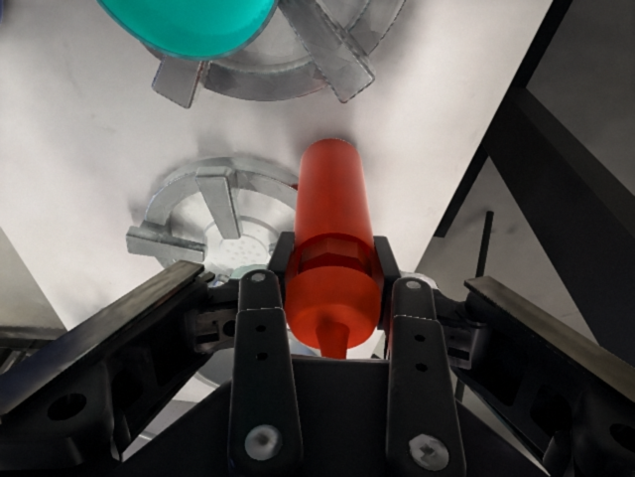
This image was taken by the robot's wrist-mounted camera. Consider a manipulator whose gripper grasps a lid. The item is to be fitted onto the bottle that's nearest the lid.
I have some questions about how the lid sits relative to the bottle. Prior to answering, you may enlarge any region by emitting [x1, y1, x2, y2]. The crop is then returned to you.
[250, 220, 450, 420]
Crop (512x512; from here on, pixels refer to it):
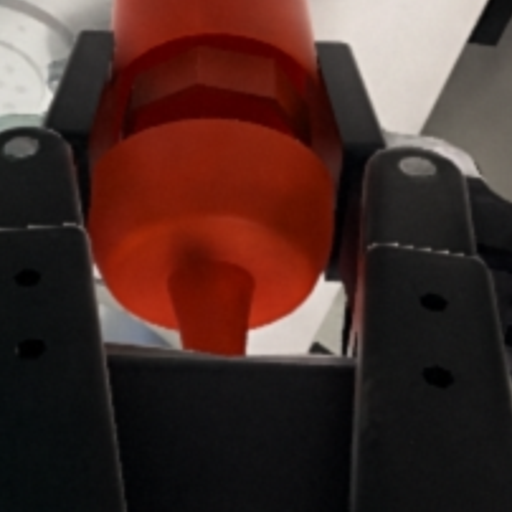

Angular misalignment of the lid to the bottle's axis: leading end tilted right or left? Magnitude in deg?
Left, 1.1°

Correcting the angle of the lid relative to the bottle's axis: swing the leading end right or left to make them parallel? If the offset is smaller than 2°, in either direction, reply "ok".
ok

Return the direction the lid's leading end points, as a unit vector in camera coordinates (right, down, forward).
[0.04, -0.68, 0.74]

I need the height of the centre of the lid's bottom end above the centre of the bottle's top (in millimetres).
10.6 mm

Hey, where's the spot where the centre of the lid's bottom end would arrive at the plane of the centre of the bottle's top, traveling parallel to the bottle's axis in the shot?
(211,144)

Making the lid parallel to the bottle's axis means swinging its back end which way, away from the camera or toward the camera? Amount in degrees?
Away, 1.1°

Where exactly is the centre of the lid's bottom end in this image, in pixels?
(209,202)

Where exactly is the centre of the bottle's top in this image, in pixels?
(212,151)
